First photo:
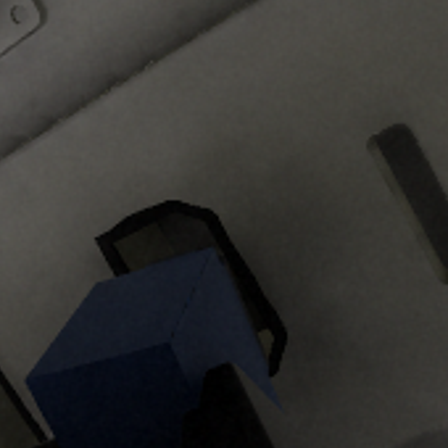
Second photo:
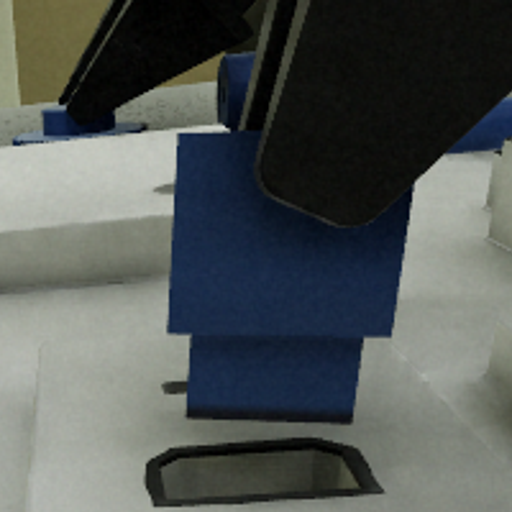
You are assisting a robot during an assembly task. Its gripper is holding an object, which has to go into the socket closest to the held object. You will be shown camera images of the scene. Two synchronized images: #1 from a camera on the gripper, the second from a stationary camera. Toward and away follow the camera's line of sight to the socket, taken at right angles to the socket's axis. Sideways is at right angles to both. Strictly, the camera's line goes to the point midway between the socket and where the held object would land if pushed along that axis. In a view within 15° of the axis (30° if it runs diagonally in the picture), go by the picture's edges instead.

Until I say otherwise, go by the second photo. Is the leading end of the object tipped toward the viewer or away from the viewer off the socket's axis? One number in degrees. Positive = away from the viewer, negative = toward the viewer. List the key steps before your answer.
If it were straight, the object would be seen about 69° from end-on
It's seen about 78° from end-on
Its tail end leans 78 - 69 = 9° away from the viewer, so its leading end points toward the viewer
Answer: -9
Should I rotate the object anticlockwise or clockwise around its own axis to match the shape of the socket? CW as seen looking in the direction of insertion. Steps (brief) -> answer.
Across its leading end, its midline runs from (187, 410) to (348, 415)
Matched to the socket, that would run from (187, 413) to (346, 412)
So it's rolled about 10° clockwise
Answer: Anticlockwise
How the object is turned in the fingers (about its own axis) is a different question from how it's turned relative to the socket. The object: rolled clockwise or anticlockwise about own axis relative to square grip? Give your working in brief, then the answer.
Across its leading end, its midline runs from (187, 410) to (348, 415)
Square in the fingers, that would run from (187, 413) to (346, 412)
So it's rolled about 9° clockwise
Answer: Clockwise
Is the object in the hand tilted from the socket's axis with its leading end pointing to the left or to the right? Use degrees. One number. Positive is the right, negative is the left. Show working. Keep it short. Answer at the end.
Leading end at (266, 413)
10 mm back along its center line: (276, 315)
If it were straight, that would be at (271, 318)
The difference has a component of 4.5 px to the right
At about 10.25 px/mm, that's 4.5 / 10.25 = 0.4 mm
Its tail end leans asin(0.4 / 10) = 2° that way, so its leading end points to the left
Answer: -2
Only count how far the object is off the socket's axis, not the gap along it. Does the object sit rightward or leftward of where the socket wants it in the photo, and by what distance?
Rightward, 0.9 mm
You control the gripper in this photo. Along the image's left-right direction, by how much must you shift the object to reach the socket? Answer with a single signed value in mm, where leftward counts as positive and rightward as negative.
+0.9 mm
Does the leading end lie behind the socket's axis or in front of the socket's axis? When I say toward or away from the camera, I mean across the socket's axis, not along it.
Behind
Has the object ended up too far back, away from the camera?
Yes
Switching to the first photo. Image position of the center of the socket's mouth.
(196, 300)
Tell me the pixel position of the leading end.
(212, 322)
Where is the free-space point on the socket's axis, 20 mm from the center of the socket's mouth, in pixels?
(119, 392)
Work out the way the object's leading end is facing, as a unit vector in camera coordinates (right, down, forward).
[0.14, -0.23, 0.96]
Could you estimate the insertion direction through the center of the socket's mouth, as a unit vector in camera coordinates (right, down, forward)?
[0.30, -0.24, 0.92]
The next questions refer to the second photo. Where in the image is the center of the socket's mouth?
(254, 469)
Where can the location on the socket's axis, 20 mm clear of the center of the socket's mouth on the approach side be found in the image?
(264, 276)
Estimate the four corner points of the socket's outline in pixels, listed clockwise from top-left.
(156, 453), (337, 441), (365, 487), (165, 500)
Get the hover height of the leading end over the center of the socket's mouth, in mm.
5.0
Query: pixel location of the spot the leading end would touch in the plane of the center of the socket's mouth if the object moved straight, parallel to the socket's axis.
(264, 456)
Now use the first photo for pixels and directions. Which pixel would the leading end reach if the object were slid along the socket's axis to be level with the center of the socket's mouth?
(227, 301)
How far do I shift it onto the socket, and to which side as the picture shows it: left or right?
2.8 mm to the left
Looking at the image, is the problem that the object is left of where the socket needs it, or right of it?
It's right of it.
